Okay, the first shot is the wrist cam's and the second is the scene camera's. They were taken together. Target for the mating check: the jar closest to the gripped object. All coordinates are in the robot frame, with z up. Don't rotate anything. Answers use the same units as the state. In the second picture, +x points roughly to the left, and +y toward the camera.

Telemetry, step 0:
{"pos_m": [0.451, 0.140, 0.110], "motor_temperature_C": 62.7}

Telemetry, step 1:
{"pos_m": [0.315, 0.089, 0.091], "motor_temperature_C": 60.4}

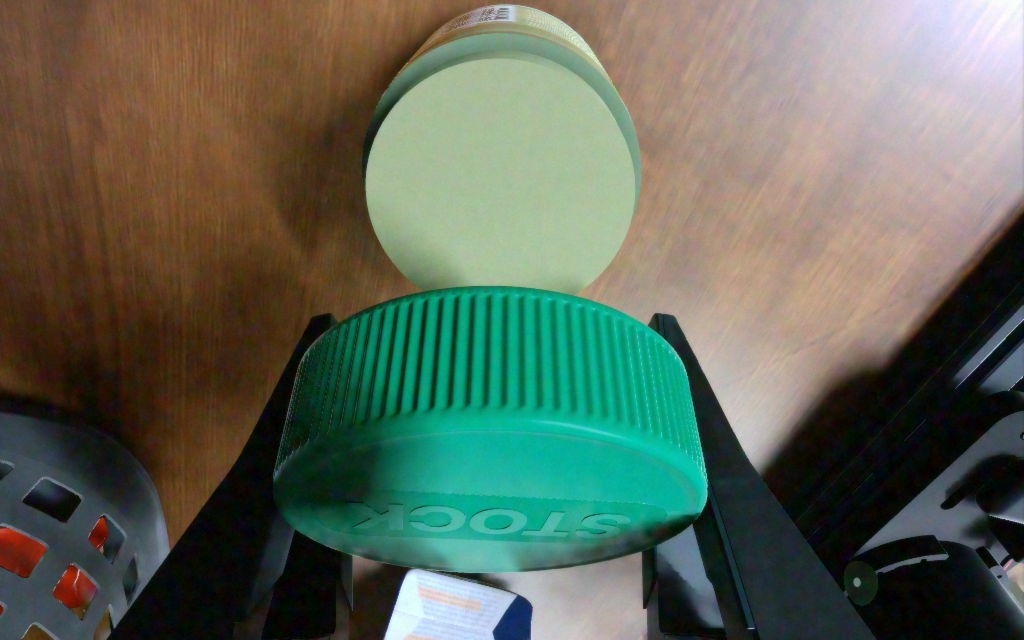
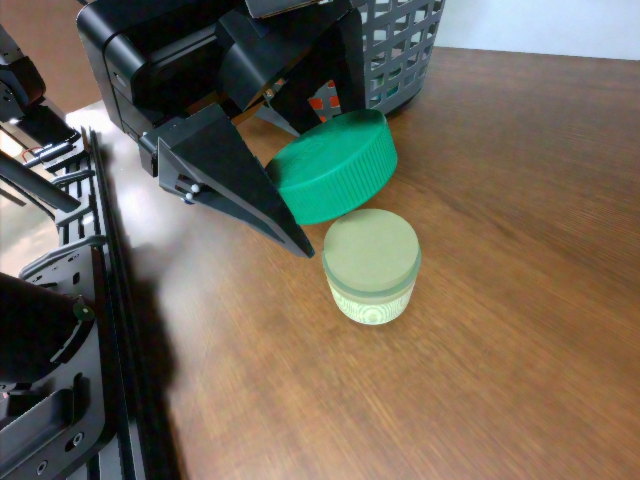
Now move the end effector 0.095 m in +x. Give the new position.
[0.410, 0.089, 0.091]
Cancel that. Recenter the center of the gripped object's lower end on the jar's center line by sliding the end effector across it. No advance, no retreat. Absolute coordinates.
[0.299, 0.102, 0.091]
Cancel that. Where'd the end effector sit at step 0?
[0.451, 0.140, 0.110]
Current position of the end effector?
[0.315, 0.089, 0.091]
